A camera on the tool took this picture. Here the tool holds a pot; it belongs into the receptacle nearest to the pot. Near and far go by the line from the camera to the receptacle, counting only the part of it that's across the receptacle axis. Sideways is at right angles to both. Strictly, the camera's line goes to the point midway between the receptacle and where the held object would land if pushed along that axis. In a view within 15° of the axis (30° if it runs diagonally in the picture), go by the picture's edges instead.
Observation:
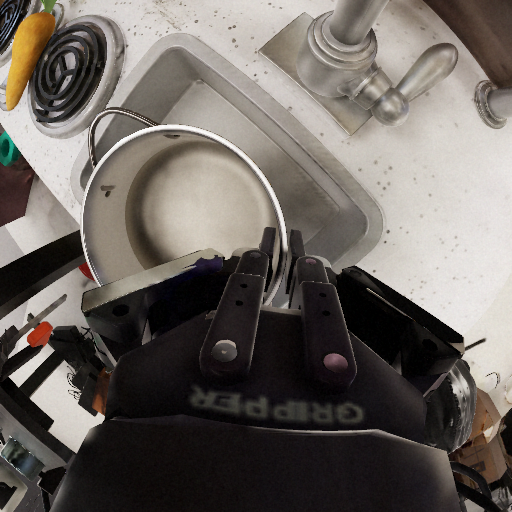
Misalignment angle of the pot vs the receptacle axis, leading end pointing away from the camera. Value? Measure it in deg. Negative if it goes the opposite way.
0

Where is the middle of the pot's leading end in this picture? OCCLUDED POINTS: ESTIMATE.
[201, 220]

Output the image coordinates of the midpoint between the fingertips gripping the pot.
[280, 245]

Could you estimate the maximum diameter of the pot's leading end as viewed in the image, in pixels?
134 px

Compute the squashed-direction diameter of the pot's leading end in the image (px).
125 px

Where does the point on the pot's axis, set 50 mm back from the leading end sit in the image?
[174, 239]

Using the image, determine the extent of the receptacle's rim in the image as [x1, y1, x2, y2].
[76, 41, 375, 338]

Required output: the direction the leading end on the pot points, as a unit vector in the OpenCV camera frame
[0.12, -0.34, 0.93]

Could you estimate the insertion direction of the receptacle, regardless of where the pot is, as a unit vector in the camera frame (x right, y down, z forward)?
[0.12, -0.35, 0.93]

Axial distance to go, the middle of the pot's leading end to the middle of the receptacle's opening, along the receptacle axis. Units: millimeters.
14.9 mm

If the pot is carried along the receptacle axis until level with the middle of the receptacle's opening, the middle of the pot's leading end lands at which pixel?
[207, 216]

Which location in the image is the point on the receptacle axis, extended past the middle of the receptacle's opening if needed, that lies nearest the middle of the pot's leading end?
[198, 198]
